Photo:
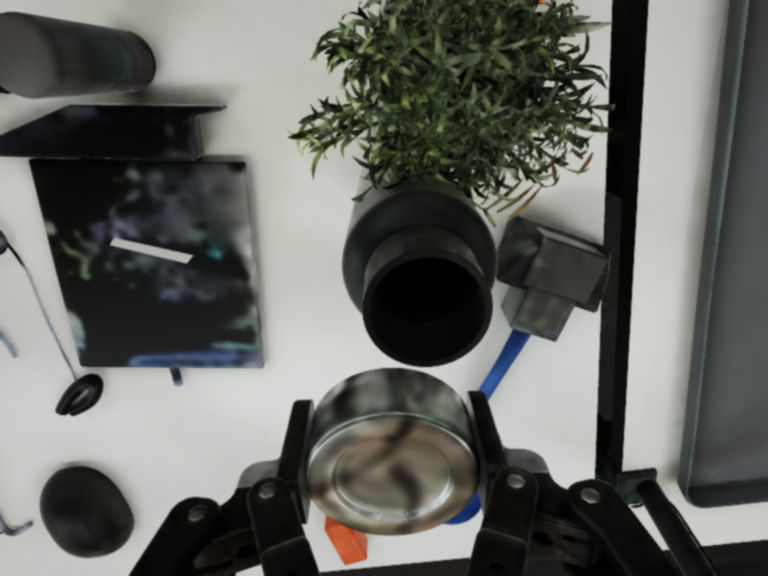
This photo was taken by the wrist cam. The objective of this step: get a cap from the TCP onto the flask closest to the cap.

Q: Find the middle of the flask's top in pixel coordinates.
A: (427,311)
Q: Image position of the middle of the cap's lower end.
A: (391,429)
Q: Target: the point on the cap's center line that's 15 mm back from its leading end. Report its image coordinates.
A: (392,462)
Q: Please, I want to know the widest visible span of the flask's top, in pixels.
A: 133
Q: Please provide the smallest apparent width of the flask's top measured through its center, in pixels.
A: 117
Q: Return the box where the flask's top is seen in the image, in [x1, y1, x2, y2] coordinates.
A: [362, 249, 493, 367]
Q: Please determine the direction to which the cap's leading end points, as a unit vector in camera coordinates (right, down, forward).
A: [-0.01, -0.48, 0.88]
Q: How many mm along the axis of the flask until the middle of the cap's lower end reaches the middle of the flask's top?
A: 24 mm
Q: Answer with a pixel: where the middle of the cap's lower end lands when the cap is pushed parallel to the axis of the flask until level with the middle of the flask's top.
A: (390,391)
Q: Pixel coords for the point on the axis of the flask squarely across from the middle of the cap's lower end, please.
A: (433,342)
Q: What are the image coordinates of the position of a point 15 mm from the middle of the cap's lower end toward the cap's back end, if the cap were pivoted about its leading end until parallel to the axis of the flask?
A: (392,459)
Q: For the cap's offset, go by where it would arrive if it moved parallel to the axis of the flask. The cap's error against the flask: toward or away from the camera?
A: Away
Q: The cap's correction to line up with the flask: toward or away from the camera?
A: Toward
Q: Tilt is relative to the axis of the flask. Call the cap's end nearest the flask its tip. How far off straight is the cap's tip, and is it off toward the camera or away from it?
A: 6°, toward the camera
